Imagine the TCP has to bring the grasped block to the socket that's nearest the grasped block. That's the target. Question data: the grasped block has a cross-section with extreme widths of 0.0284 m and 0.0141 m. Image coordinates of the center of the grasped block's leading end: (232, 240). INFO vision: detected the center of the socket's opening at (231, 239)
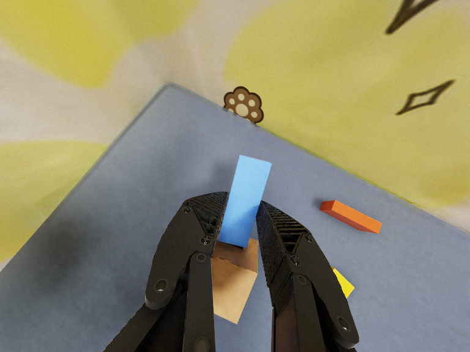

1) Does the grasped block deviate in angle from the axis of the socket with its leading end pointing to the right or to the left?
Right

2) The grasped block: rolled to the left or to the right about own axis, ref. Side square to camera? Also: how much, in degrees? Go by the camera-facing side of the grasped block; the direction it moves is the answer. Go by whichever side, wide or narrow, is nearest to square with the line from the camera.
6° right

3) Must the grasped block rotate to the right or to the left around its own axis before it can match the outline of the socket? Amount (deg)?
8° left

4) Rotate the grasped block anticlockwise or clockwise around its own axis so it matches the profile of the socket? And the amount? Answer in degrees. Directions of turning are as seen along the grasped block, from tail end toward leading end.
8° clockwise

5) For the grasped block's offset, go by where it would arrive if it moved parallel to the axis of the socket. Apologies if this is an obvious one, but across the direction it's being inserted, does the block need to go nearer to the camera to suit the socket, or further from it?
further

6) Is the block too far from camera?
No

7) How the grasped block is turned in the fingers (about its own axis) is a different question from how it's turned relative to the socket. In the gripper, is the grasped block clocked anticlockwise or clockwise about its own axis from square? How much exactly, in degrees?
2° clockwise
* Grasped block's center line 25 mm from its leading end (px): (238, 217)
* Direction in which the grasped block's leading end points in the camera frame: [-0.24, 0.95, 0.19]
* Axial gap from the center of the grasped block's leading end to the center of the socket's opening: 5.1 mm
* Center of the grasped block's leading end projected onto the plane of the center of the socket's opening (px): (230, 244)
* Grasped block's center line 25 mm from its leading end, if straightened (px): (240, 218)
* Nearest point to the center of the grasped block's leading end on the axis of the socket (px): (233, 235)
